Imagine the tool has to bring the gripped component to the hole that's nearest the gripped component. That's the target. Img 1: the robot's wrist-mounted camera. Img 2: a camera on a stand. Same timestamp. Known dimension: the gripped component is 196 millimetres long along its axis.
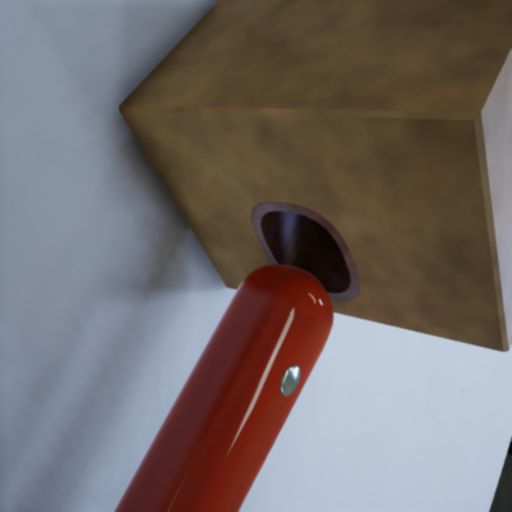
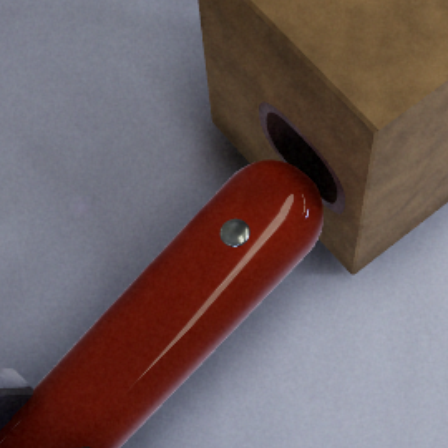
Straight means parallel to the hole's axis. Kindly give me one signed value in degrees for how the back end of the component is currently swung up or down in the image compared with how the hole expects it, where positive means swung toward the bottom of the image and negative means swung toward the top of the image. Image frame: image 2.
+10.1°

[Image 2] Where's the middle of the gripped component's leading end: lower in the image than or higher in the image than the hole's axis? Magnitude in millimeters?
3.1 mm lower

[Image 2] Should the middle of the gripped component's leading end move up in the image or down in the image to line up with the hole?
up

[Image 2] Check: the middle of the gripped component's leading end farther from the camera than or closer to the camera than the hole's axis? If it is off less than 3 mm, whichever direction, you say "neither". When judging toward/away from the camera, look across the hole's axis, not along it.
neither

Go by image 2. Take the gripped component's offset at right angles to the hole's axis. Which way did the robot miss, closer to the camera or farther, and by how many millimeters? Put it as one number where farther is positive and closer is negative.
-1.0 mm
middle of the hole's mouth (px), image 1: (305, 254)
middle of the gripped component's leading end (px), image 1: (305, 274)
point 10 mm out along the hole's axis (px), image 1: (276, 303)
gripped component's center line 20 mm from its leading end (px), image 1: (245, 384)
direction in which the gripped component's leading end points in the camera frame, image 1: [0.48, -0.82, 0.32]
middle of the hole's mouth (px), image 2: (301, 158)
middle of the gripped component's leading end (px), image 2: (305, 177)
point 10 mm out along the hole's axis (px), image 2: (255, 191)
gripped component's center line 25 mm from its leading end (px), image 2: (204, 283)
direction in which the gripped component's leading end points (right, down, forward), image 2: [0.66, -0.71, 0.26]
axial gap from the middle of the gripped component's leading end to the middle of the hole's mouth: 1.7 mm
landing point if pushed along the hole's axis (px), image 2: (313, 171)
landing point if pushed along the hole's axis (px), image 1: (310, 267)
